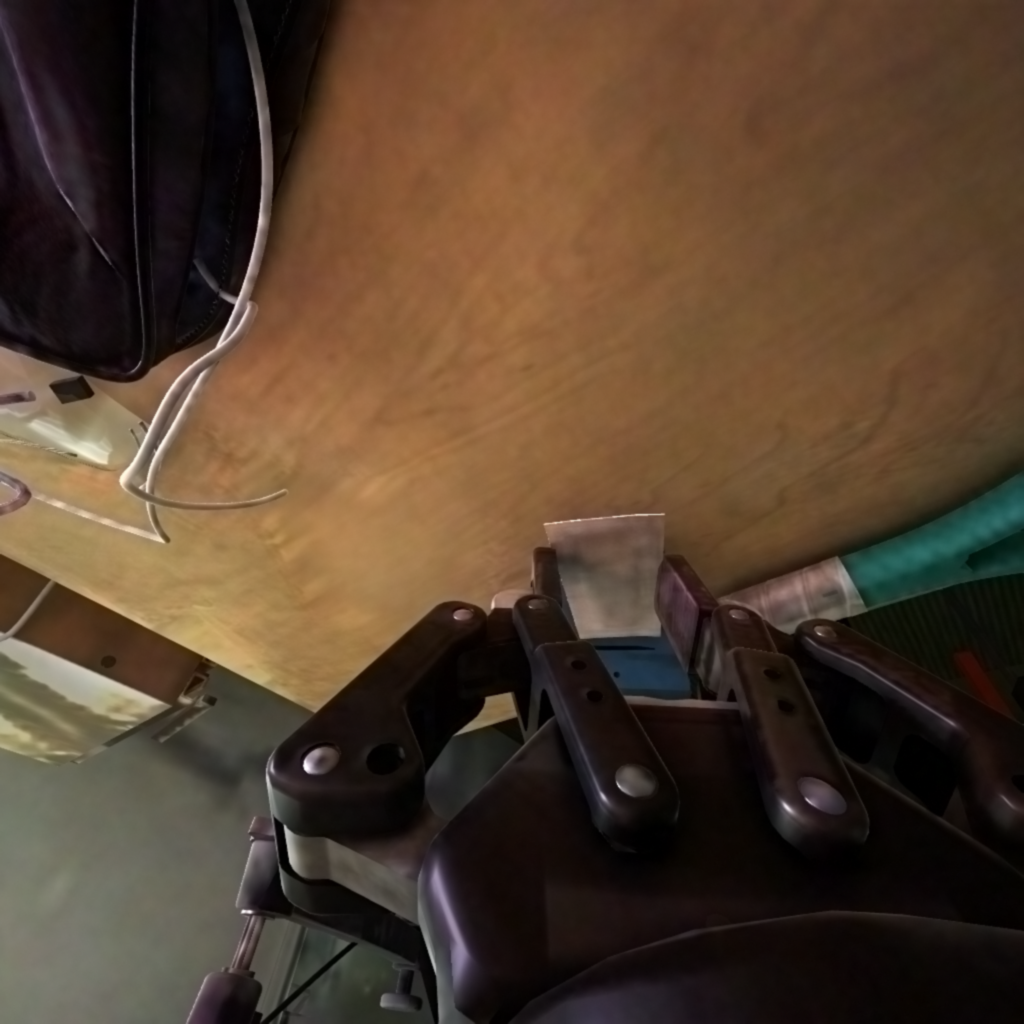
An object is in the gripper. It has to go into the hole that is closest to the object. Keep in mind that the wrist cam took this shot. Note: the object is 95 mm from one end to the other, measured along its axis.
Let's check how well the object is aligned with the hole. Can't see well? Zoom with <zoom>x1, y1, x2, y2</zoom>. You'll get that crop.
<zoom>480, 370, 870, 760</zoom>
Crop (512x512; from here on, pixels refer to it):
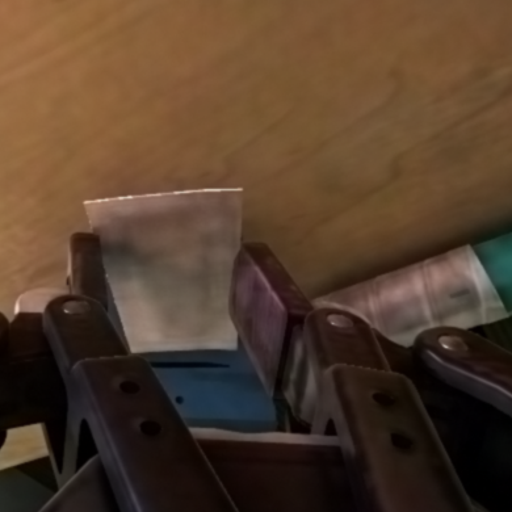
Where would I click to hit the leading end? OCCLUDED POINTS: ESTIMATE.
[183, 350]
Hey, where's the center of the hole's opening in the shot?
[177, 365]
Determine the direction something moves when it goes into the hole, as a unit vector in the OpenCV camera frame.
[0.10, 0.75, 0.66]
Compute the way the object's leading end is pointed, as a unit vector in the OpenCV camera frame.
[0.23, 0.57, 0.79]
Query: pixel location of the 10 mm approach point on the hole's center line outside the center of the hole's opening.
[178, 348]
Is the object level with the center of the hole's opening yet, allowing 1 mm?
No
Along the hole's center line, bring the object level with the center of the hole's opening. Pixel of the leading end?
[181, 371]
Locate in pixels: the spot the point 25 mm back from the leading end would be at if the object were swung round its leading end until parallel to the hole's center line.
[186, 304]
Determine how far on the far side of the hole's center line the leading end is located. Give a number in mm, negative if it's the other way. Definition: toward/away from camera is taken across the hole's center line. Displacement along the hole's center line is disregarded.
-2.6
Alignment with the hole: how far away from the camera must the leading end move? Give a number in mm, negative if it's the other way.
2.6
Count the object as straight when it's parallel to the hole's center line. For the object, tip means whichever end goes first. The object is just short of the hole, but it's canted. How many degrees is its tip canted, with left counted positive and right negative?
-5°
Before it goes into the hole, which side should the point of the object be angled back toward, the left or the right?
It should be angled back toward the left.
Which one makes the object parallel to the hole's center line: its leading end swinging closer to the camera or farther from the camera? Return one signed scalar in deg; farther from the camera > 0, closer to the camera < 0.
-14
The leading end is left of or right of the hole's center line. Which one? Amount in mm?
1.7 mm right
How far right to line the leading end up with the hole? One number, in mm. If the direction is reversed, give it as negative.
-1.7
